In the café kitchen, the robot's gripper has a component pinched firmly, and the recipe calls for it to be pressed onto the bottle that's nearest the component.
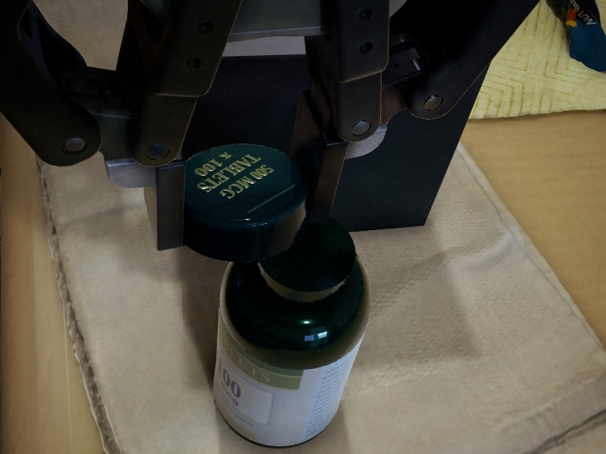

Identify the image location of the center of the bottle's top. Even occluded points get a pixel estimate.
(306, 249)
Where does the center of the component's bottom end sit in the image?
(241, 218)
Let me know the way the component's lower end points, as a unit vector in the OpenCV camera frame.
[-0.03, 0.77, 0.64]
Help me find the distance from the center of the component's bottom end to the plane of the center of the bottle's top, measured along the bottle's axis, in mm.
6.6 mm
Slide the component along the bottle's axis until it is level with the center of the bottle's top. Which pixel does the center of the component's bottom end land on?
(240, 231)
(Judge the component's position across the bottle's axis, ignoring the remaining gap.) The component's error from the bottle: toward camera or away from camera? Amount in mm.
Away from camera, 2.9 mm.
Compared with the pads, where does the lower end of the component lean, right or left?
Right
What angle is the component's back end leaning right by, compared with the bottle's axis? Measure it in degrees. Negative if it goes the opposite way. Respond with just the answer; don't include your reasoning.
-6
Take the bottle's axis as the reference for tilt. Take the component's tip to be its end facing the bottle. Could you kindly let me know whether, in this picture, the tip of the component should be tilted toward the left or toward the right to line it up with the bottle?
The tip should be tilted toward the left.
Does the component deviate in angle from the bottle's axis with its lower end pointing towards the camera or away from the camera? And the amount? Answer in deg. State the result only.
Towards, 12 degrees
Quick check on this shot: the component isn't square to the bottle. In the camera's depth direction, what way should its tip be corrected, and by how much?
Away from the camera, 12°
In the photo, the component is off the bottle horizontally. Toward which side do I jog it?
The right side
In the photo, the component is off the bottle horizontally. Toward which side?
The left side
